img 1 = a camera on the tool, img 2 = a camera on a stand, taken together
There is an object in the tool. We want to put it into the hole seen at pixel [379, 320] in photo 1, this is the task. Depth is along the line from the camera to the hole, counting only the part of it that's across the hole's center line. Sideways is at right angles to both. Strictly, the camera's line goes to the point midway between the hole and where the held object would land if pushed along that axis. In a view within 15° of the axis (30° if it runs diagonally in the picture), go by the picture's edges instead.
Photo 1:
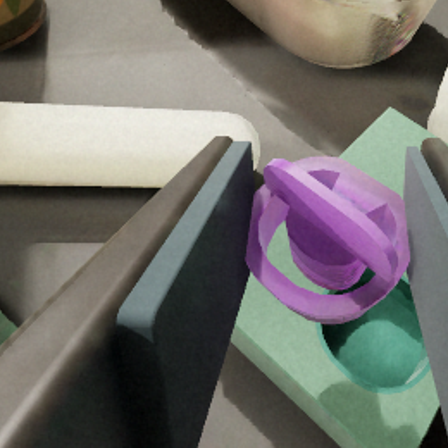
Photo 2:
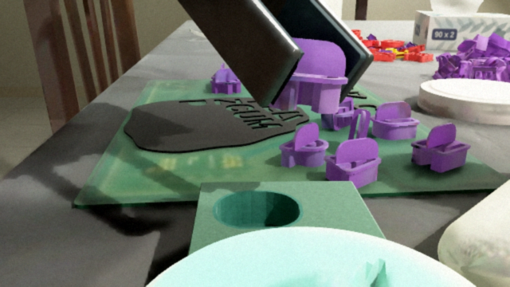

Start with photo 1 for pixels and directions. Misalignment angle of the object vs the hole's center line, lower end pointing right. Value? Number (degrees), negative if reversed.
6
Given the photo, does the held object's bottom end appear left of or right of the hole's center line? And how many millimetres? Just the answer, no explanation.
16.4 mm left
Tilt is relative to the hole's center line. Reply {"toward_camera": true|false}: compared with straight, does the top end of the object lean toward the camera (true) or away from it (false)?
{"toward_camera": true}
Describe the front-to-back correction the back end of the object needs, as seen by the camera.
Leaning away from the camera
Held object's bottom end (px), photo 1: (328, 253)
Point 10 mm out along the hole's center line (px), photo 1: (388, 308)
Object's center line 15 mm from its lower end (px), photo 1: (327, 216)
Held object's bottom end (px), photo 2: (301, 106)
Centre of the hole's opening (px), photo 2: (258, 208)
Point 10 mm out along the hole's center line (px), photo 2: (258, 182)
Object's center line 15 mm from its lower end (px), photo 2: (306, 63)
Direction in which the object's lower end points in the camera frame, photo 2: [-0.09, 0.97, 0.24]
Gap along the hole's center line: 34.8 mm
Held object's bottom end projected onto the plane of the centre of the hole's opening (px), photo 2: (297, 197)
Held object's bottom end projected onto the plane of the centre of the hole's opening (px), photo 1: (312, 309)
